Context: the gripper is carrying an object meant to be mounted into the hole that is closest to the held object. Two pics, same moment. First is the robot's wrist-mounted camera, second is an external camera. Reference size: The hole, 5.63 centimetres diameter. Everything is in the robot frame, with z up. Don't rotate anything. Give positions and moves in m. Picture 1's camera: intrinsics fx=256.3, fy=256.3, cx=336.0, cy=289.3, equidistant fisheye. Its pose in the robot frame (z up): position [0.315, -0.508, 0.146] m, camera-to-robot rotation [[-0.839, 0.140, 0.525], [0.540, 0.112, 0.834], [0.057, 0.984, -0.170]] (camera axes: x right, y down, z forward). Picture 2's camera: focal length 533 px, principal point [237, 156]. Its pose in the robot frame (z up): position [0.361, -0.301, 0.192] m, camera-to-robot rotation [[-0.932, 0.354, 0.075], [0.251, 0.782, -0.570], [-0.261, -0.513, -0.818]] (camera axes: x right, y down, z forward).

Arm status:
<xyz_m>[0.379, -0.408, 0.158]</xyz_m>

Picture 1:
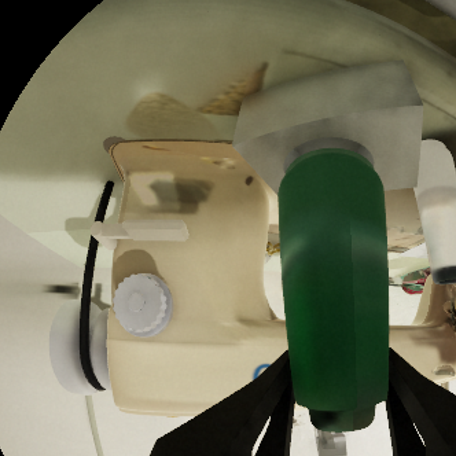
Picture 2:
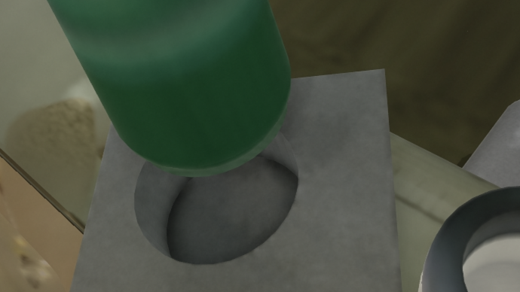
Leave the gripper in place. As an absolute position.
[0.379, -0.408, 0.158]
